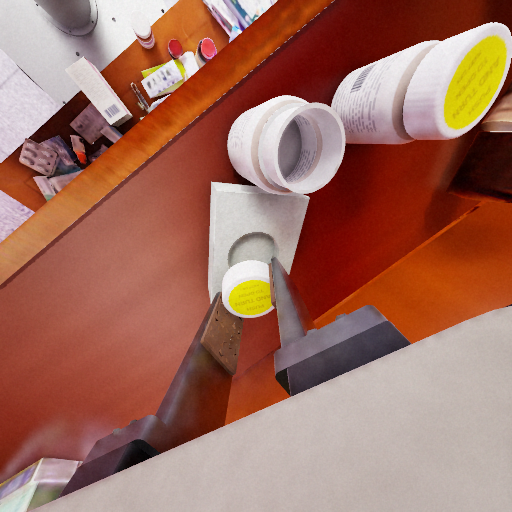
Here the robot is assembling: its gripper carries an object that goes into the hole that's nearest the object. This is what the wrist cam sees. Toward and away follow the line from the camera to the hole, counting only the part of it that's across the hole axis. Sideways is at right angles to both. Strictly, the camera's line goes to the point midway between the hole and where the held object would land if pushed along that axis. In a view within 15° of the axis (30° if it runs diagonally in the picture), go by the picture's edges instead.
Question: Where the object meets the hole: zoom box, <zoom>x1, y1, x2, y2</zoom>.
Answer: <zoom>190, 210, 310, 330</zoom>
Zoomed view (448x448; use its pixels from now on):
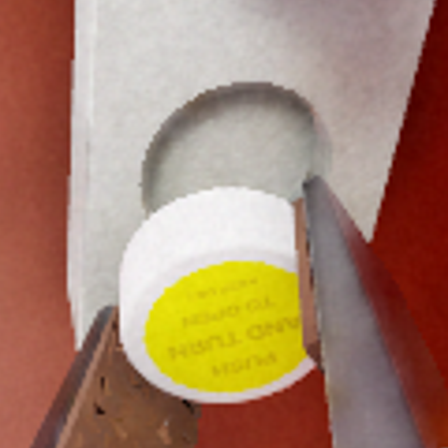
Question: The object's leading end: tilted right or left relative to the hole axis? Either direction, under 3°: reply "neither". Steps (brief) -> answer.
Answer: Leading end at (224, 273)
10 mm back along its center line: (230, 310)
If it were straight, that would be at (240, 307)
The difference has a component of 9.7 px left
At about 5.83 px/mm, that's 9.7 / 5.83 = 1.7 mm
Its tail end leans asin(1.7 / 10) = 10° that way, so its leading end points right
Answer: Right
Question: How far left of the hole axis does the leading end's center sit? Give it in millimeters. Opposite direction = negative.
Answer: 11.2
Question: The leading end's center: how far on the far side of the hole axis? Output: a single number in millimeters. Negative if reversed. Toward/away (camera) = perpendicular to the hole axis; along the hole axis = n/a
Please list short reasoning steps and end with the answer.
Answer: Leading end at (224, 273), hole at (239, 174)
Gap along the axis ≈ 17.4 mm
Pushed straight in, it lands at (201, 221)
Its miss has a component of 23.8 px farther from the camera
Scale that way ≈ 4.04 px/mm
Offset = 23.8 / 4.04 = 5.9 mm
Answer: 5.9
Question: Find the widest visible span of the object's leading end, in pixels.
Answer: 204 px
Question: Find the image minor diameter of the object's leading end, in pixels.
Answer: 157 px
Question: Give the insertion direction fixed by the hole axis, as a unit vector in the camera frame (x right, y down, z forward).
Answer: [-0.30, -0.49, 0.82]
